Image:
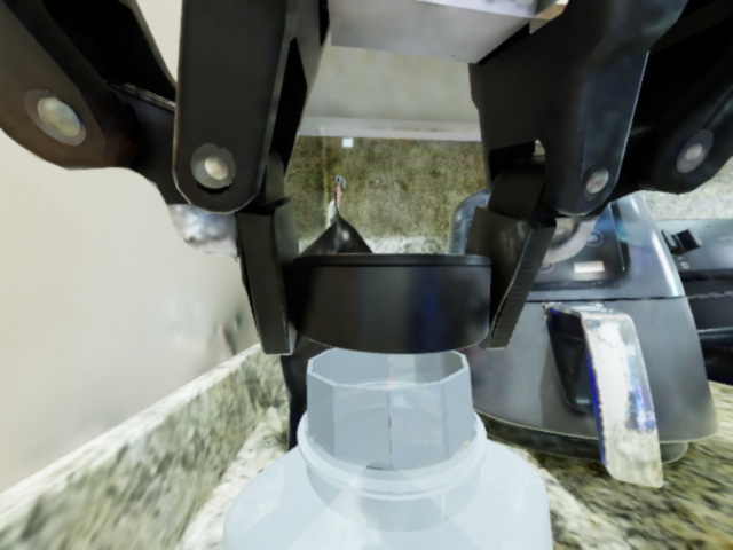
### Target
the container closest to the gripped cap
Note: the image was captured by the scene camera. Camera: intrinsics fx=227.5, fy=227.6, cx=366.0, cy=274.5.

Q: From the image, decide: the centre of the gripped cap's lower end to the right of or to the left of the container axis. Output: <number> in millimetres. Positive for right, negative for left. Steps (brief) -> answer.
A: Lower end at [386, 320], container at [385, 357]
Gap along the axis ≈ 11.9 mm
Pushed straight on, it lands at [388, 360]
Its miss has a component of 3.5 px right
Scale that way ≈ 3.22 px/mm
Offset = 3.5 / 3.22 = 1.1 mm
=> 1.1
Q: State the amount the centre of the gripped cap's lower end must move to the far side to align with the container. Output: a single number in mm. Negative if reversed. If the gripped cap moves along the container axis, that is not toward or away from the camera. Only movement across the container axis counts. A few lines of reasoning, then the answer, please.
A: Lower end at [386, 320], container at [385, 357]
Gap along the axis ≈ 11.9 mm
Pushed straight on, it lands at [388, 360]
Its miss has a component of 3.4 px to the near side
Scale that way ≈ 0.93 px/mm
Offset = 3.4 / 0.93 = 3.7 mm
=> 3.7
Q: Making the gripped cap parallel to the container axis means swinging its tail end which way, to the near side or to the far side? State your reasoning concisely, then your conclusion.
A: If it were straight, the gripped cap would be seen about 83° from end-on
It's seen about 77° from end-on
Its tail end leans 83 - 77 = 6° to the near side, so its lower end points to the far side
=> Far side
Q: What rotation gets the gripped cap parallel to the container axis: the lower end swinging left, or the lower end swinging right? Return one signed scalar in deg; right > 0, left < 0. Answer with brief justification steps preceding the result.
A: Lower end at [386, 320]
10 mm back along its center line: [386, 288]
If it were straight, that would be at [385, 288]
The difference has a component of 1.8 px right
At about 3.25 px/mm, that's 1.8 / 3.25 = 0.6 mm
Its tail end leans asin(0.6 / 10) = 3° that way, so its lower end points left
=> 3
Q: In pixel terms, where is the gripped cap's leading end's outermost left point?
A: [298, 319]
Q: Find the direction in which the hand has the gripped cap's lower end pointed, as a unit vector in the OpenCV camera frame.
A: [0.00, 1.00, 0.03]
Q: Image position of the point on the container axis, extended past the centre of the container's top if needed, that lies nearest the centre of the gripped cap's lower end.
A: [383, 319]
